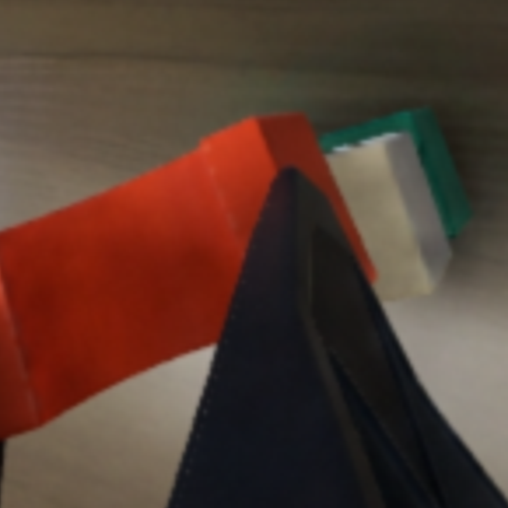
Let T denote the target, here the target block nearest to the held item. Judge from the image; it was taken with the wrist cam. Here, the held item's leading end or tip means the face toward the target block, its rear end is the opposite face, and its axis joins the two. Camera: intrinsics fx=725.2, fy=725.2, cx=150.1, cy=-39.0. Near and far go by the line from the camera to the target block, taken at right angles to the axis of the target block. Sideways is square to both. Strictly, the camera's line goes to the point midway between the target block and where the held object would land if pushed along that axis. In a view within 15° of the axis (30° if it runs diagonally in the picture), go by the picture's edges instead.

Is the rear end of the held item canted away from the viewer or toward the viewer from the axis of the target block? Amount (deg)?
4° toward
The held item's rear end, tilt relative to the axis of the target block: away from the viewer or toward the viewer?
Toward
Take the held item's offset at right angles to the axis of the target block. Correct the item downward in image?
Yes
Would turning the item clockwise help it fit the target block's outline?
Yes.
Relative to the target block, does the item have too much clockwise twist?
No.
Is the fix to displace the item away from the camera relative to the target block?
No
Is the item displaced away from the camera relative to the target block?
Yes
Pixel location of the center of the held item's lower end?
[192, 248]
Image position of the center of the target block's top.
[265, 245]
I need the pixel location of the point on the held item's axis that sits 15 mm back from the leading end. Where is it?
[156, 263]
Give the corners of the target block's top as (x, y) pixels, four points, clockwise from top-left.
[129, 204], [383, 138], [437, 297], [160, 340]
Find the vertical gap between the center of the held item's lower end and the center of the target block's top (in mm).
25.9
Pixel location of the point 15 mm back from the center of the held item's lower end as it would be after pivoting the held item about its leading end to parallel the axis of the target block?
[151, 265]
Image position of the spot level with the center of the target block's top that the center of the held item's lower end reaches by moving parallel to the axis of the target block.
[246, 224]
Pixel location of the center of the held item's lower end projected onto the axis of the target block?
[212, 273]
